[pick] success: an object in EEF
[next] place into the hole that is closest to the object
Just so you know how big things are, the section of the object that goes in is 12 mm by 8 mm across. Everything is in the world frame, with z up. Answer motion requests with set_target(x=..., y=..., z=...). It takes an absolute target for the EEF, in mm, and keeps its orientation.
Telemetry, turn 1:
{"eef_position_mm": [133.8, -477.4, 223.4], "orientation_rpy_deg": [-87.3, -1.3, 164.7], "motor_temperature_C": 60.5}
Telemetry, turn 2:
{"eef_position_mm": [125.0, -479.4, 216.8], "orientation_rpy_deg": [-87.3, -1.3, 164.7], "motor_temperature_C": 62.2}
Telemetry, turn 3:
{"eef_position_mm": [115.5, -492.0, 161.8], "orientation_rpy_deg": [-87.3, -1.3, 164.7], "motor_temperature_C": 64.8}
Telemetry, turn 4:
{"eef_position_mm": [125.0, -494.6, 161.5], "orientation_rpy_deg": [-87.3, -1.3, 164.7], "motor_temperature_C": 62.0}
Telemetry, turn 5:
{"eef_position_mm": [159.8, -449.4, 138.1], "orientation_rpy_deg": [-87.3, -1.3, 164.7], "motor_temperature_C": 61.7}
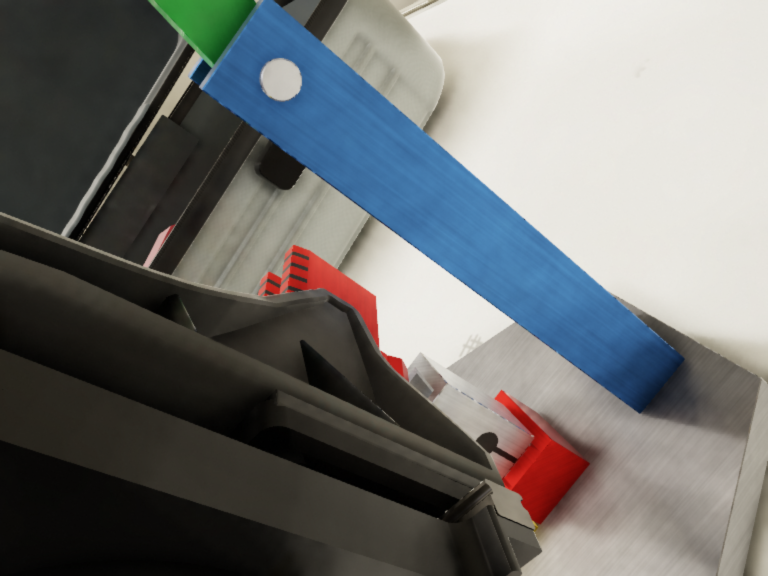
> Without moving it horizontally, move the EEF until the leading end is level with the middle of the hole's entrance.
set_target(x=159.8, y=-449.4, z=131.7)

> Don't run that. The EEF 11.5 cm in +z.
set_target(x=159.8, y=-449.4, z=253.1)

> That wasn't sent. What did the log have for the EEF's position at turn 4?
[125.0, -494.6, 161.5]
